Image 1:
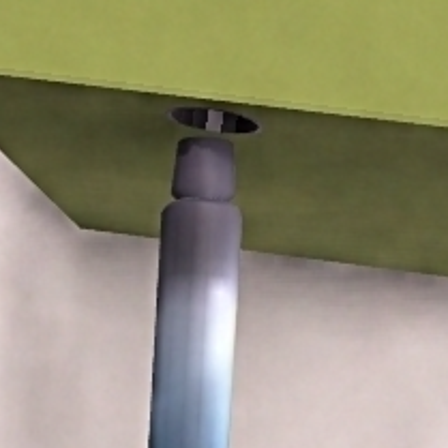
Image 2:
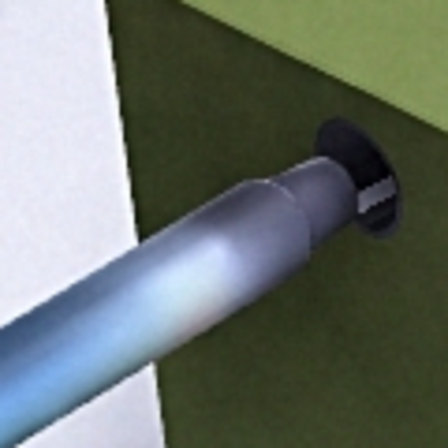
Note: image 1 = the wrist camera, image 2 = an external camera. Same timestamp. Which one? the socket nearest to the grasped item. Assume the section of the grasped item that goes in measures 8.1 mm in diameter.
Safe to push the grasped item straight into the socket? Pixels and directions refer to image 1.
Not yet. Swing the grasped item's tail end 6° to the left and 4° further from the camera, pivoting on its leading end. Move the grasped item 1 mm to the right. Then slide it straight in.

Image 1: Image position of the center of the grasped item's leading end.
(205, 144)

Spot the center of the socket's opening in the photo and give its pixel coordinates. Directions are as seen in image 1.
(214, 121)

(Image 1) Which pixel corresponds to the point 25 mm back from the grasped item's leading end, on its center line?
(191, 396)

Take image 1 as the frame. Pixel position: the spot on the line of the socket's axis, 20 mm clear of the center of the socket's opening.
(181, 323)

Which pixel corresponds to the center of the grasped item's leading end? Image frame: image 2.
(331, 190)

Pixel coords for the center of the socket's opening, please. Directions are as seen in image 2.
(358, 178)

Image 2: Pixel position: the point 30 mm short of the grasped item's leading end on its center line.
(58, 356)

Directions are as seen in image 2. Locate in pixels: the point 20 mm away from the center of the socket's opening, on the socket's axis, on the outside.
(158, 288)

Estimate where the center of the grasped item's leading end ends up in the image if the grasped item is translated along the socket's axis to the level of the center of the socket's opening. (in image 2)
(354, 178)

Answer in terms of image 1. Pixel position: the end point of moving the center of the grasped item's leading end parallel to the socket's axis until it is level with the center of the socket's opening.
(209, 121)
